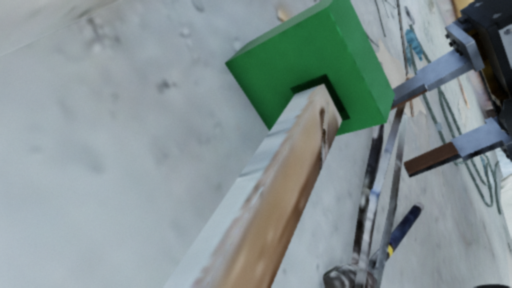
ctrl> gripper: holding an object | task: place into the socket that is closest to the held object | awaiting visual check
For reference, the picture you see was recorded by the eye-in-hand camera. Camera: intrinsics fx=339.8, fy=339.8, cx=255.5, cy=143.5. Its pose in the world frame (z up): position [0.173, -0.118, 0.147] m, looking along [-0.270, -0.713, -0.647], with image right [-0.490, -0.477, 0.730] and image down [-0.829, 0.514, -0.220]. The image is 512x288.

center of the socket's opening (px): (319, 103)
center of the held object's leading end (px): (318, 106)
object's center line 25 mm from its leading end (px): (305, 127)
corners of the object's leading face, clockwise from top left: (295, 93), (324, 83), (342, 120), (313, 127)
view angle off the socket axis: 36°
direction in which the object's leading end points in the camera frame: [0.43, -0.56, 0.71]
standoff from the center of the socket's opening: 1.1 mm
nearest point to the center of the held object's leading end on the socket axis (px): (319, 104)
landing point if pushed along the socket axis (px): (319, 105)
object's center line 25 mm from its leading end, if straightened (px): (305, 129)

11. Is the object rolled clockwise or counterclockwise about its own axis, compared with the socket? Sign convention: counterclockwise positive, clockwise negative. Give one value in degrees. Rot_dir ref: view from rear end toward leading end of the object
-2

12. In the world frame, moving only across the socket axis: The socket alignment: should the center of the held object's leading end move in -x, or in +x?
+x

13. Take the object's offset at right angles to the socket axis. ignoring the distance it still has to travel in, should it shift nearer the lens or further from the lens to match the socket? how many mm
nearer the lens, 1.8 mm

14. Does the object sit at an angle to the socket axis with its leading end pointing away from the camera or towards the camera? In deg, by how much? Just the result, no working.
3° away

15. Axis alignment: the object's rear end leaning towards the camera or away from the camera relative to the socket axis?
towards

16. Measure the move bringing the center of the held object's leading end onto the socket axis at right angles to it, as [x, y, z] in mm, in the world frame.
[1.4, 0.2, 1.2]

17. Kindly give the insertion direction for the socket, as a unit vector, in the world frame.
[0.10, -0.99, 0.00]
